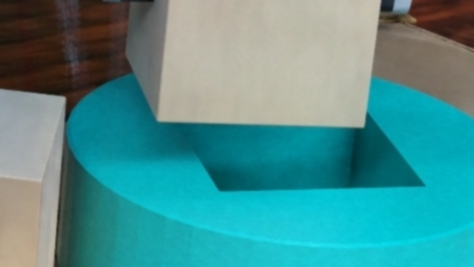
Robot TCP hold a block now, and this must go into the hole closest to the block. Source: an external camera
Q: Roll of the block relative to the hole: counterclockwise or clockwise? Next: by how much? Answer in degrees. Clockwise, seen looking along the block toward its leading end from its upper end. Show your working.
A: Across its leading end, its midline runs from [140, 87] to [341, 94]
Matched to the hole, that would run from [142, 91] to [338, 91]
So it's rolled about 5° clockwise
Answer: clockwise, 5°
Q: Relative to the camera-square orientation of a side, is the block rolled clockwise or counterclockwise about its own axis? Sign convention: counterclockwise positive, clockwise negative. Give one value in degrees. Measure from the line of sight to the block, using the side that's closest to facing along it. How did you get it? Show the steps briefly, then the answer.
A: Across its leading end, its midline runs from [140, 87] to [341, 94]
Square to the camera, that would run from [139, 80] to [344, 102]
So it's rolled about 13° counterclockwise
Answer: 13
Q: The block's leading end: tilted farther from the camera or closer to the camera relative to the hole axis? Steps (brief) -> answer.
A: If it were straight, the block would be seen about 68° from end-on
It's seen about 71° from end-on
Its upper end leans 71 - 68 = 3° farther from the camera, so its leading end points closer to the camera
Answer: closer
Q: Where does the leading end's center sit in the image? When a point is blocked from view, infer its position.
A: [241, 91]
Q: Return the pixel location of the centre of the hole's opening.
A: [292, 145]
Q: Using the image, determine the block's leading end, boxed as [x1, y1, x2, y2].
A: [124, 55, 364, 128]
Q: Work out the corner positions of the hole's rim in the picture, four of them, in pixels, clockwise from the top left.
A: [164, 105], [360, 102], [426, 186], [219, 191]
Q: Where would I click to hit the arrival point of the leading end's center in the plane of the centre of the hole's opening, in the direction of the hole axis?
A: [236, 138]
